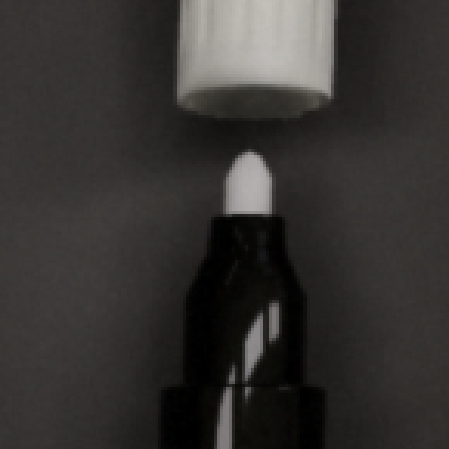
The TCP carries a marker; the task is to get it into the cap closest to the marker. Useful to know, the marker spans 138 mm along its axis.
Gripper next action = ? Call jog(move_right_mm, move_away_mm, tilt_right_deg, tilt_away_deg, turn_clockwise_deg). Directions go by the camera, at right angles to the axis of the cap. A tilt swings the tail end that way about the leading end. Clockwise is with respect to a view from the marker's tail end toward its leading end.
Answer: jog(0.2, -1.5, -1, 0, 0)
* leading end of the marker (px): (249, 150)
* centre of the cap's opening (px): (253, 104)
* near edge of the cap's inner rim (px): (253, 89)
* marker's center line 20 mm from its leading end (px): (243, 377)
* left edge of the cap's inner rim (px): (186, 105)
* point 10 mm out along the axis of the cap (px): (248, 220)
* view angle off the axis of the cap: 77.6°
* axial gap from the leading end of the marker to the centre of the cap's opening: 3.7 mm
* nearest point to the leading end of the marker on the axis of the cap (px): (251, 147)
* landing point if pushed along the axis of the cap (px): (251, 108)
